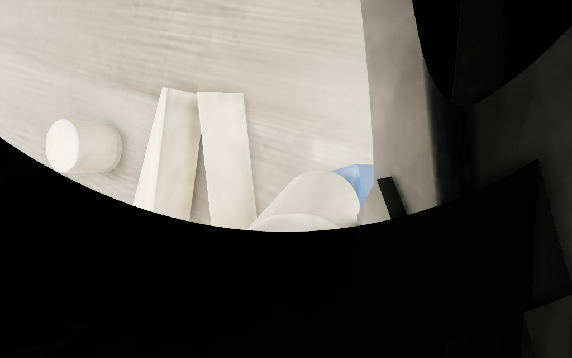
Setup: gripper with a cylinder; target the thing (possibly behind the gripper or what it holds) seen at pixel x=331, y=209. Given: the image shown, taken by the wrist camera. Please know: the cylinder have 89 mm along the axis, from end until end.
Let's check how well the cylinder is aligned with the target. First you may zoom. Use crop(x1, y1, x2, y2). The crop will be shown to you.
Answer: crop(190, 100, 440, 350)
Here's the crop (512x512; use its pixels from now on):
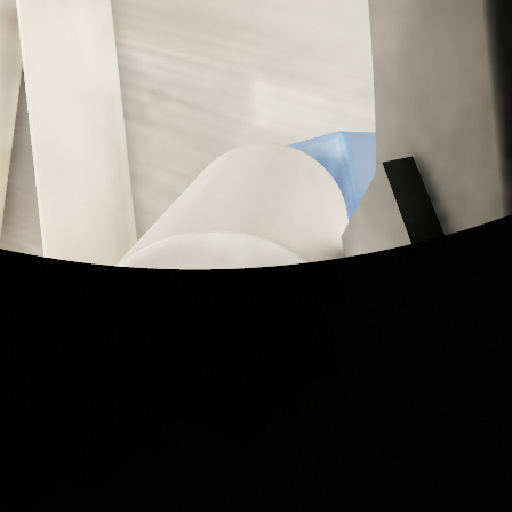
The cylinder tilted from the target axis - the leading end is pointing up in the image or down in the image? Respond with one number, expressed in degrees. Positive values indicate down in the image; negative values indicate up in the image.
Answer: -9
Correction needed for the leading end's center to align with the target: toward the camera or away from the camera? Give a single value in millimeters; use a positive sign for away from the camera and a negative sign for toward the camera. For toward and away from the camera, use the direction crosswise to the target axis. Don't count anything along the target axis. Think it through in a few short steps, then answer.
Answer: Leading end at (265, 224), target at (288, 223)
Gap along the axis ≈ 9.9 mm
Pushed straight on, it lands at (289, 220)
Its miss has a component of 1.0 px toward the camera
Scale that way ≈ 4.84 px/mm
Offset = 1.0 / 4.84 = 0.2 mm
Answer: 0.2
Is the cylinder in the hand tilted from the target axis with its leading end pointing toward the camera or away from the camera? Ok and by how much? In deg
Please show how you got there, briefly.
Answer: Leading end at (265, 224)
30 mm back along its center line: (255, 258)
If it were straight, that would be at (176, 236)
The difference has a component of 65.8 px toward the camera
At about 5.71 px/mm, that's 65.8 / 5.71 = 11.5 mm
Its back end leans asin(11.5 / 30) = 23° that way, so its leading end points away from the camera
Answer: Away, 23°
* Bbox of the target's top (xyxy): [206, 128, 379, 313]
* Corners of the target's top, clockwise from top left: (206, 166), (342, 128), (379, 285), (238, 313)
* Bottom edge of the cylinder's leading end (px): (277, 303)
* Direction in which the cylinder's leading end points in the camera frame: [0.12, -0.11, 0.99]
